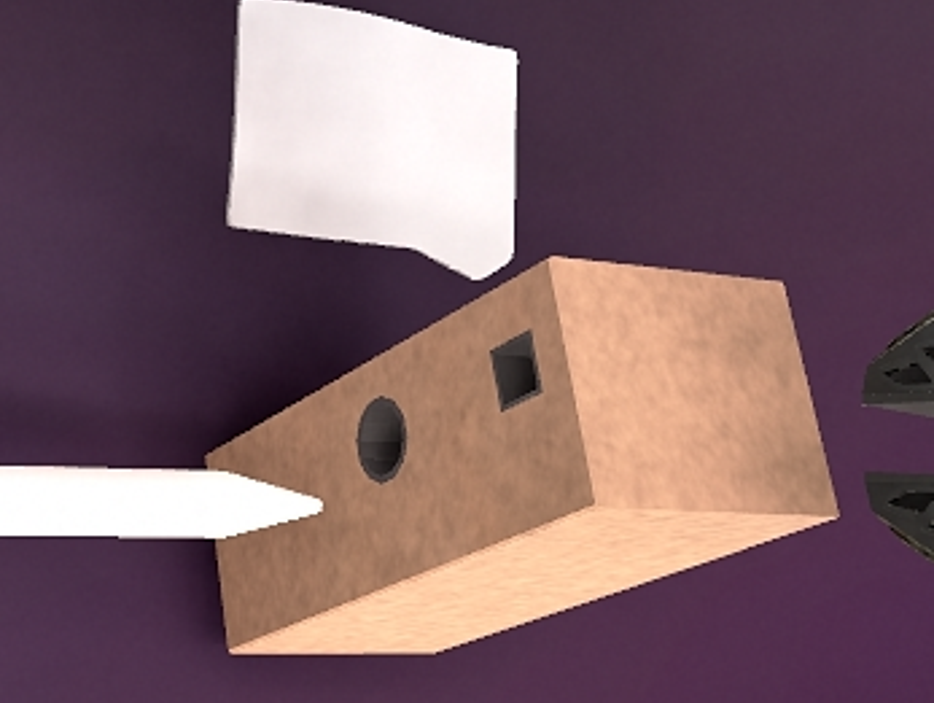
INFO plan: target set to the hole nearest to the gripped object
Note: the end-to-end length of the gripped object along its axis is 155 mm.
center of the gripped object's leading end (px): (320, 505)
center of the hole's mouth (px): (381, 439)
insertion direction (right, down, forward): [0.90, 0.09, 0.43]
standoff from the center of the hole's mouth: 1.0 cm
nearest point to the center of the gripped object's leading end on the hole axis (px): (320, 436)
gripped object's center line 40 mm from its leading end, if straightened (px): (53, 495)
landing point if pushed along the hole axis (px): (382, 507)
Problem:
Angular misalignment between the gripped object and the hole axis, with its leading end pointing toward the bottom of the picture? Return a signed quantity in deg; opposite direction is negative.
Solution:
-1
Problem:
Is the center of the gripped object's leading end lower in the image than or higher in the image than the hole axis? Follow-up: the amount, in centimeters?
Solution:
lower, 0.9 cm
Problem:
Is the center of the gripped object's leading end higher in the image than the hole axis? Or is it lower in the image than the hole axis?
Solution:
lower
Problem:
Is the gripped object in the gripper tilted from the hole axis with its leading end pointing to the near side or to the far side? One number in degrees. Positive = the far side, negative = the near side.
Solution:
-1
